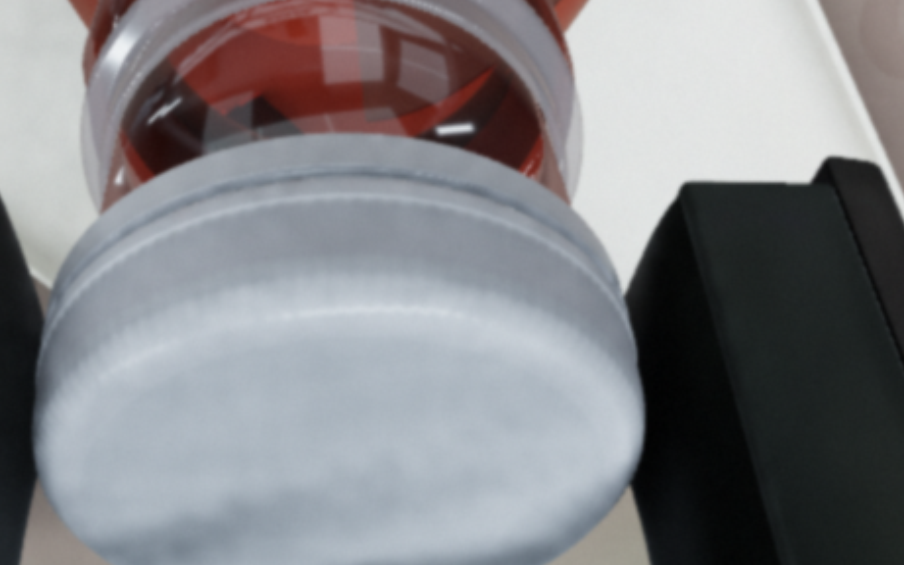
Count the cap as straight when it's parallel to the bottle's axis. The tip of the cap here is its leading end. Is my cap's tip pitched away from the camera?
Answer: No.

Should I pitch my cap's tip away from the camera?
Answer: Yes.

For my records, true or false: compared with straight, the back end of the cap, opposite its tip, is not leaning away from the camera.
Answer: False

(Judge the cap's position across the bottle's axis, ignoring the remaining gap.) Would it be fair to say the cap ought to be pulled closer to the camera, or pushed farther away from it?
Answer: pulled
